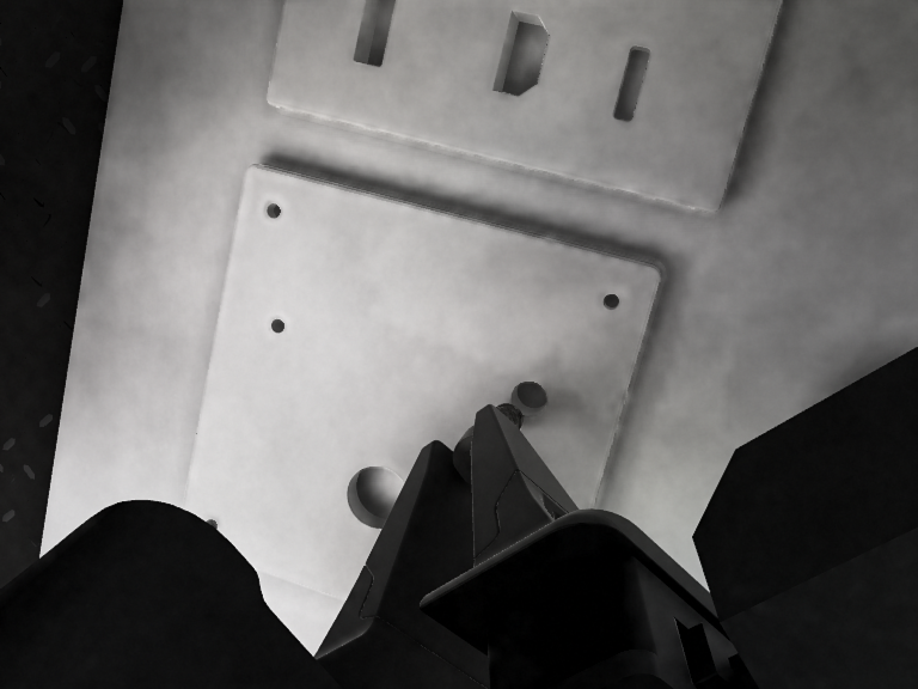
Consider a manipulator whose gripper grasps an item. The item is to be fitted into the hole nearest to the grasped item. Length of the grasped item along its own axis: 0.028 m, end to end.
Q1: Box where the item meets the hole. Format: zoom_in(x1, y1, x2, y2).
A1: zoom_in(440, 360, 580, 500)
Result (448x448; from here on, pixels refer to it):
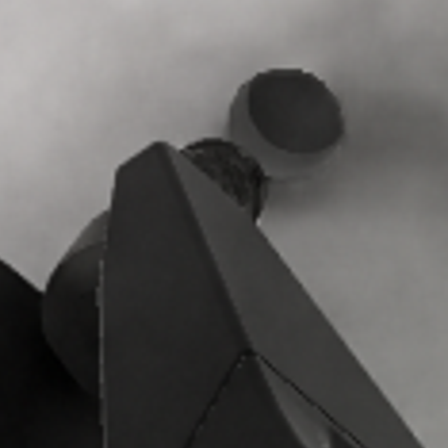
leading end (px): (217, 185)
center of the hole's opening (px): (285, 124)
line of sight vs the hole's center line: 15°
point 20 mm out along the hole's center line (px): (246, 182)

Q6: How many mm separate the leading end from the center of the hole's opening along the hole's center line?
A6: Hard to tell when looking along the axis: probably 0 to 10 mm. A side view would help.
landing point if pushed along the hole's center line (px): (221, 179)

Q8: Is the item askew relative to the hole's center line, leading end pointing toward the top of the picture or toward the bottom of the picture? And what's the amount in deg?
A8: Hard to tell from this view: somewhere between 20° up and 15° down. A closer look or another angle would help.

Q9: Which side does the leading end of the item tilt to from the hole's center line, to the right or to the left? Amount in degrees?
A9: Can't tell exactly from this view: probably between 10° left and 25° right. A closer look or another angle would help.

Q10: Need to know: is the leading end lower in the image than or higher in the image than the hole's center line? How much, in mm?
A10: 5 mm lower

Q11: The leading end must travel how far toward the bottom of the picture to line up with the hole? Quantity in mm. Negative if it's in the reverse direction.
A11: -5
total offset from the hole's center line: 7 mm
